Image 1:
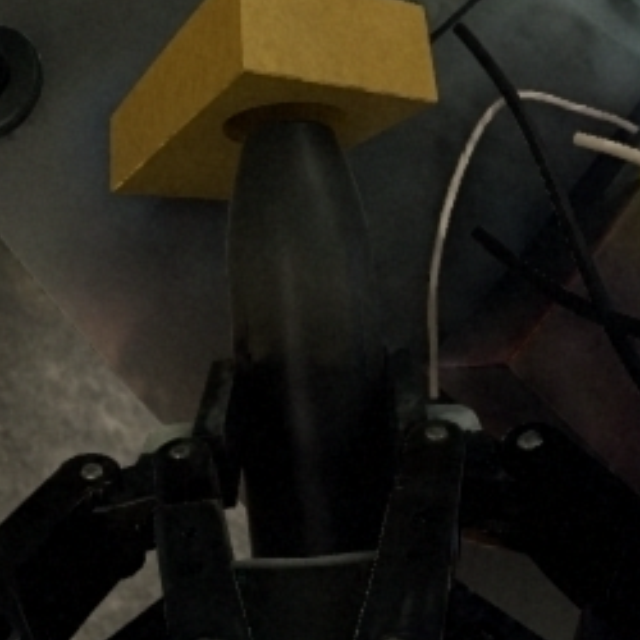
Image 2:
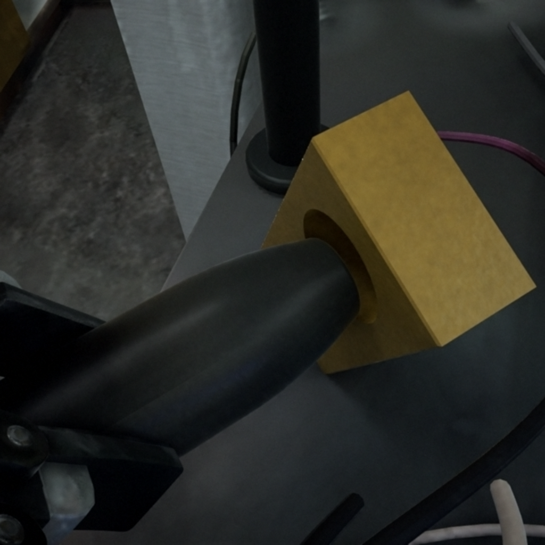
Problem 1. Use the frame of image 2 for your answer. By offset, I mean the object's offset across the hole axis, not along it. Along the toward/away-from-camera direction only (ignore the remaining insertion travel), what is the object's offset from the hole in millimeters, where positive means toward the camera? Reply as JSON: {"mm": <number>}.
{"mm": -2}
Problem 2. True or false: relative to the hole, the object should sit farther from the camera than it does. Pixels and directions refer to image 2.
False
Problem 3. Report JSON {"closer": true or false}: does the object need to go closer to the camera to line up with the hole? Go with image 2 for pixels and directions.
{"closer": true}
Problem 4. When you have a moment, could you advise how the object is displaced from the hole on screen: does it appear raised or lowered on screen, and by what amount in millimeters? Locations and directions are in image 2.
Lowered, 2 mm
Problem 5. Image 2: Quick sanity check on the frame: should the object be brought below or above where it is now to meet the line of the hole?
Above
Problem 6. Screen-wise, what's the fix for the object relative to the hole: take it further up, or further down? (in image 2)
Take it further up on the screen.
